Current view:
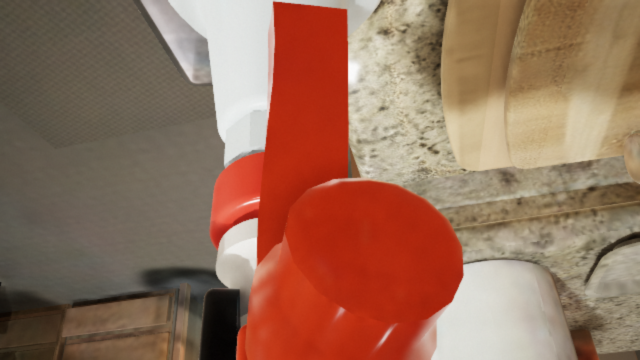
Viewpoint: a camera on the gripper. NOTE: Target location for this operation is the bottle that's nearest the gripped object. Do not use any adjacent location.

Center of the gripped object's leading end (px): (276, 195)
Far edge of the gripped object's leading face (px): (276, 233)
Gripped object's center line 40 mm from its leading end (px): (276, 333)
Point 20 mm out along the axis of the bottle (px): (275, 241)
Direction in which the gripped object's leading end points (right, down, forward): [-0.06, -0.73, 0.69]
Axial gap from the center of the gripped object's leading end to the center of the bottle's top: 5 mm
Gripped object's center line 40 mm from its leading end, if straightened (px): (276, 346)
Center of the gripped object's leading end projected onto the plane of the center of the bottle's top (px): (276, 179)

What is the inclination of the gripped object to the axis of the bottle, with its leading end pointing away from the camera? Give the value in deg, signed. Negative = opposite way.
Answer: 11

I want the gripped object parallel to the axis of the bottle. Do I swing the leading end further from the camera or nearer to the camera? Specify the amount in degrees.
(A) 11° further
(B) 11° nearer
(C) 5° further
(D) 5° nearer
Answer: B

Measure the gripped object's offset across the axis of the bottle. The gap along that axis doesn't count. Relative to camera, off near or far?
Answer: Far
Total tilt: 11°
